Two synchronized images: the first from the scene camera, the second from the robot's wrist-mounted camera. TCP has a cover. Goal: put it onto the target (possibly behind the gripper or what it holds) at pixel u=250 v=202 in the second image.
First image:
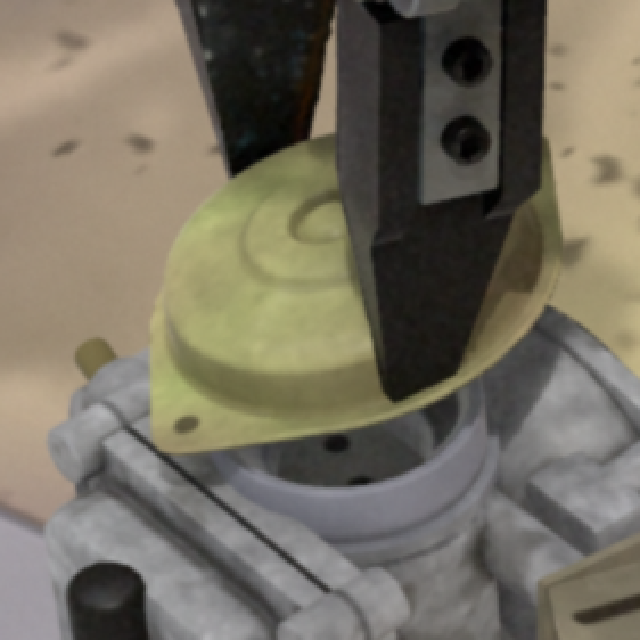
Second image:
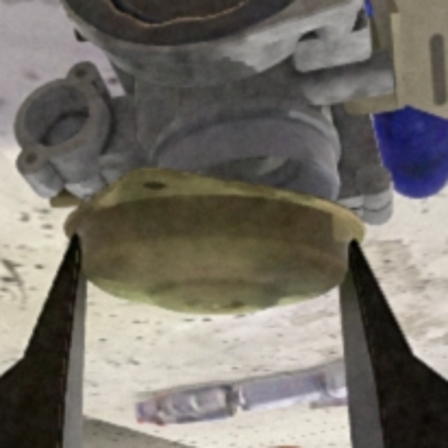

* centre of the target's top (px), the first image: [344, 400]
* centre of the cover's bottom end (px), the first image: [355, 290]
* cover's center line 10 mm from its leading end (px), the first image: [333, 228]
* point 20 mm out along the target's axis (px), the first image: [331, 274]
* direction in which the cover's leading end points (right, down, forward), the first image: [0.29, 0.74, 0.61]
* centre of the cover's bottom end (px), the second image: [214, 236]
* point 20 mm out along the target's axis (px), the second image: [263, 301]
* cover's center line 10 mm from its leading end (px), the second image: [214, 292]
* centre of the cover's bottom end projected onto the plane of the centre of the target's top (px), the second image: [210, 188]
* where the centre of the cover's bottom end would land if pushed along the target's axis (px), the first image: [360, 349]
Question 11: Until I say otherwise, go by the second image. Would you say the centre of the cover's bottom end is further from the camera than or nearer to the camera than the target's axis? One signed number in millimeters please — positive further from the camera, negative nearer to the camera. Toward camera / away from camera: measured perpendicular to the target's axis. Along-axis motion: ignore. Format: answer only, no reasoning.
-7
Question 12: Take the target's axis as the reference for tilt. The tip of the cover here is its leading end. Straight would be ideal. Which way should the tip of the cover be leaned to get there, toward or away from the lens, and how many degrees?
Away from the lens, 10°
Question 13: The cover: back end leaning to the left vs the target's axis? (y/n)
yes
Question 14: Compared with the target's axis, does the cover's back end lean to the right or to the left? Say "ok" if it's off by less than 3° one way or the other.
left
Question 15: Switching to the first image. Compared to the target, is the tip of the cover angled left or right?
Right.
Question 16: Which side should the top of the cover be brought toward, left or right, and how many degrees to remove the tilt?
Right, 11°
